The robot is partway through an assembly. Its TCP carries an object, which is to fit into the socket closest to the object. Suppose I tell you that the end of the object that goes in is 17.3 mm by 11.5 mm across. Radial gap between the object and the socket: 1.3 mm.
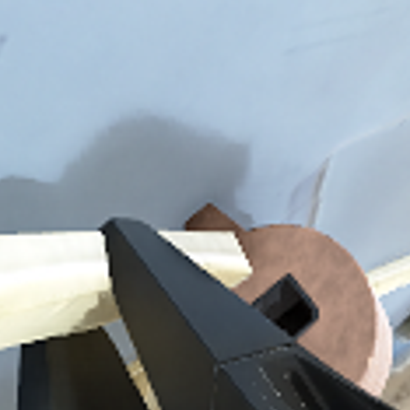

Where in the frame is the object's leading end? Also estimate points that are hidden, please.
[220, 268]
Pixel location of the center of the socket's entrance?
[275, 319]
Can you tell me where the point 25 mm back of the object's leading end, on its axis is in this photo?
[169, 275]
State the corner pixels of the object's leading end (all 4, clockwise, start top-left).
[184, 264], [234, 231], [257, 273], [206, 305]
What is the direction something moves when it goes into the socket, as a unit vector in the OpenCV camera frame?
[0.31, 0.43, 0.84]
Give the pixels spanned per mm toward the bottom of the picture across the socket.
3.6
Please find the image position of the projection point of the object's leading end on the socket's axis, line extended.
[238, 290]
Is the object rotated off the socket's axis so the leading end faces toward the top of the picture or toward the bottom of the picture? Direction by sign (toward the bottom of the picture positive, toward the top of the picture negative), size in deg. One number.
-17
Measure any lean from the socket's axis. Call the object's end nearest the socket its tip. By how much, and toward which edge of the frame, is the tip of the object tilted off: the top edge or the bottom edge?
17° toward the top edge
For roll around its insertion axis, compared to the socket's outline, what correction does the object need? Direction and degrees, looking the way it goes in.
Counterclockwise 11°
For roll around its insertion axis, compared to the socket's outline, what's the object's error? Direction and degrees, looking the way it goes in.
Clockwise 11°
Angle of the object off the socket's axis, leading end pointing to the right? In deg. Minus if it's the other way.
8
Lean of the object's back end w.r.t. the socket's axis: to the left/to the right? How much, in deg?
8° left
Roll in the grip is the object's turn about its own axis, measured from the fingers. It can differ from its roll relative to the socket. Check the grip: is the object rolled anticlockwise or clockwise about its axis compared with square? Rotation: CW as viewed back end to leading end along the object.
Clockwise
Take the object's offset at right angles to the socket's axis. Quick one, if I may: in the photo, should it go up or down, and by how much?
Down, 6 mm
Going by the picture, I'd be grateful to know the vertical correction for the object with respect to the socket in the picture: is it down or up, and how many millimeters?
Down, 6 mm
